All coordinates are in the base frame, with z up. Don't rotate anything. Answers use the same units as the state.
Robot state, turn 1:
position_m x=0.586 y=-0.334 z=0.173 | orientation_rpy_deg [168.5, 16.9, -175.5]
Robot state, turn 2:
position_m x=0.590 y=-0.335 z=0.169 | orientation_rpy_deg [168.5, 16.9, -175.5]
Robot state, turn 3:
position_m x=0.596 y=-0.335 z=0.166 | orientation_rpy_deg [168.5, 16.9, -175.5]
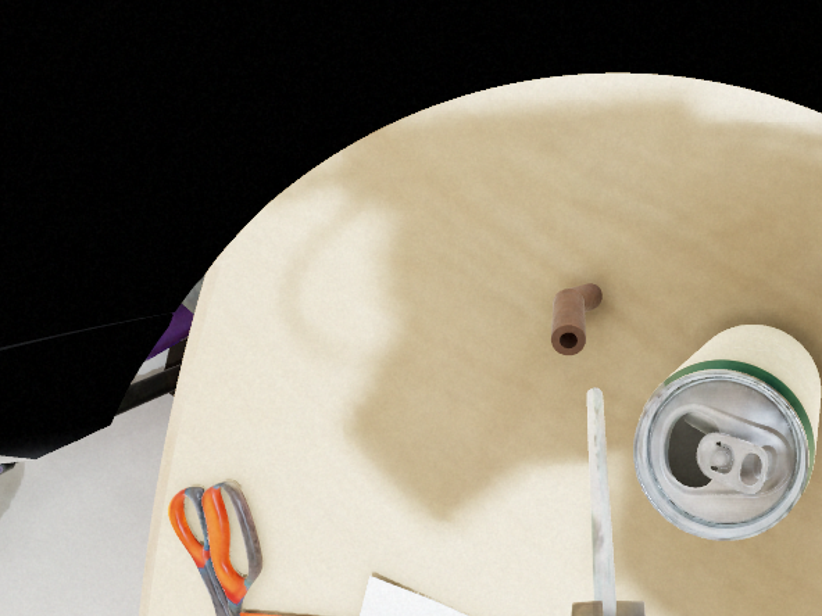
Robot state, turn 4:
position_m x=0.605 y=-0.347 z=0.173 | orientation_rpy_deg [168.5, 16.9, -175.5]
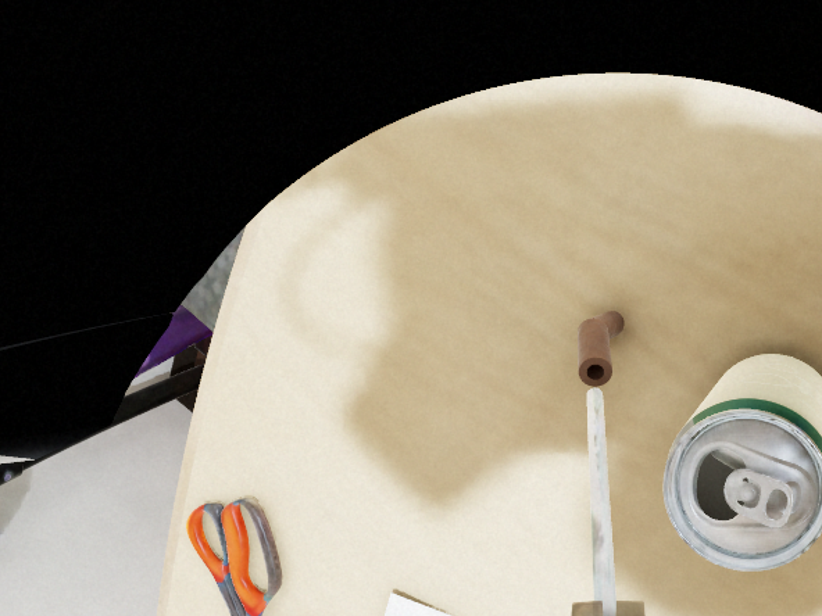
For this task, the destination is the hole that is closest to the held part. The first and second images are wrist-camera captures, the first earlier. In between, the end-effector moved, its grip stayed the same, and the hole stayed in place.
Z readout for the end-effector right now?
0.173
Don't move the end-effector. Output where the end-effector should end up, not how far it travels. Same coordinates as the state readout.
x=0.605 y=-0.347 z=0.173
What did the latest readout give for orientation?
[168.5, 16.9, -175.5]
